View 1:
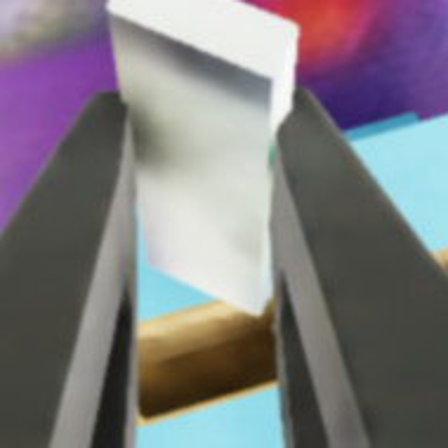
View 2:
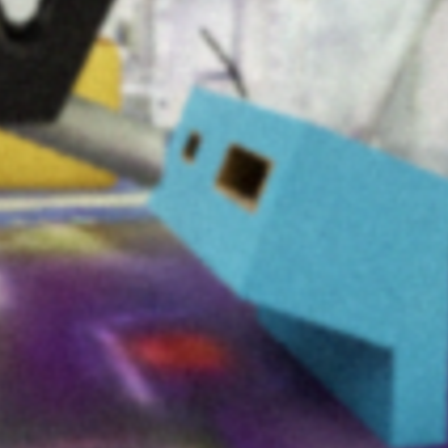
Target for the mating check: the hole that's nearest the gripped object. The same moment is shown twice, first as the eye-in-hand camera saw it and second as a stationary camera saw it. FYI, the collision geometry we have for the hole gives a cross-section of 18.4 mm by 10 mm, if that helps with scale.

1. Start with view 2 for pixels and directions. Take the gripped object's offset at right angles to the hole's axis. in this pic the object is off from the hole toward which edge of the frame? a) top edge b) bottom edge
b

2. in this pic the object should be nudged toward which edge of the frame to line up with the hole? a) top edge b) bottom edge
a

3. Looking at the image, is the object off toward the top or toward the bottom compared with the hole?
It's off toward the bottom of the image.

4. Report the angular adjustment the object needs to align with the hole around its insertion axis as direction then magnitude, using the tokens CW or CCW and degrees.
CCW 41

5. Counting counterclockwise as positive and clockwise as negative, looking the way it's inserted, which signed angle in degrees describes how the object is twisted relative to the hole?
-41°

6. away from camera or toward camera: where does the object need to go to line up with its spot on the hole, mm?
toward camera, 1.8 mm

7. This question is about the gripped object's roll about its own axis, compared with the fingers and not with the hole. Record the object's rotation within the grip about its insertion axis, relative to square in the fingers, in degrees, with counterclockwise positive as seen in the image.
-27°

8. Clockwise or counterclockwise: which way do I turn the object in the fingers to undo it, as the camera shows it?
counterclockwise

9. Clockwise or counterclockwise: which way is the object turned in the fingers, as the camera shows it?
clockwise
